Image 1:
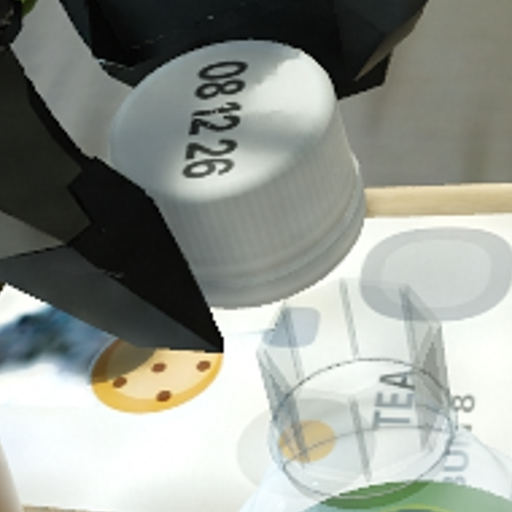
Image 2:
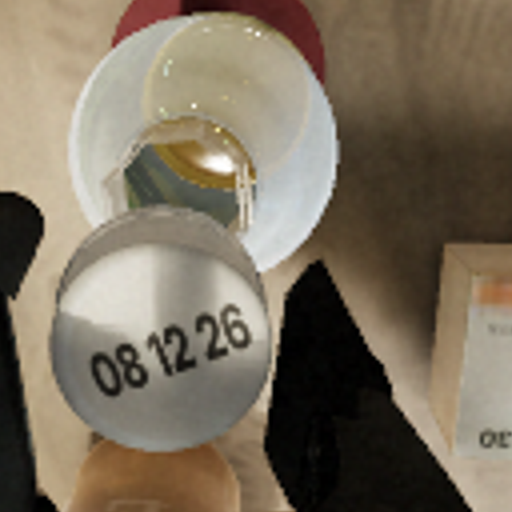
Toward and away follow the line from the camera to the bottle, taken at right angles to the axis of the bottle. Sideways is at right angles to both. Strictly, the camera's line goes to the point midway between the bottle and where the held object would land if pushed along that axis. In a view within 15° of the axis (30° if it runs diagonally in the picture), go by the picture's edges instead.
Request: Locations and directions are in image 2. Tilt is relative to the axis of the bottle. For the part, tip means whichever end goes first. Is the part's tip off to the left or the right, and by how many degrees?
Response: The left, 6.0°

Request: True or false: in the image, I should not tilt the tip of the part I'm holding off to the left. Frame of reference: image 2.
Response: True

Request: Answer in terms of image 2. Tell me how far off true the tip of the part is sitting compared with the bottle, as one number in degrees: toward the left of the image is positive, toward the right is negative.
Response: 6.0°

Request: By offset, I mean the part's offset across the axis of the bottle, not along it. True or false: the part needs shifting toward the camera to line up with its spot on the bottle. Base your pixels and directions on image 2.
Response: True

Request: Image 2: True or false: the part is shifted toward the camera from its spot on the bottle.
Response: False

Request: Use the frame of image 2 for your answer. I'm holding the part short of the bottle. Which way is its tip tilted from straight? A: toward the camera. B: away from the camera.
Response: B
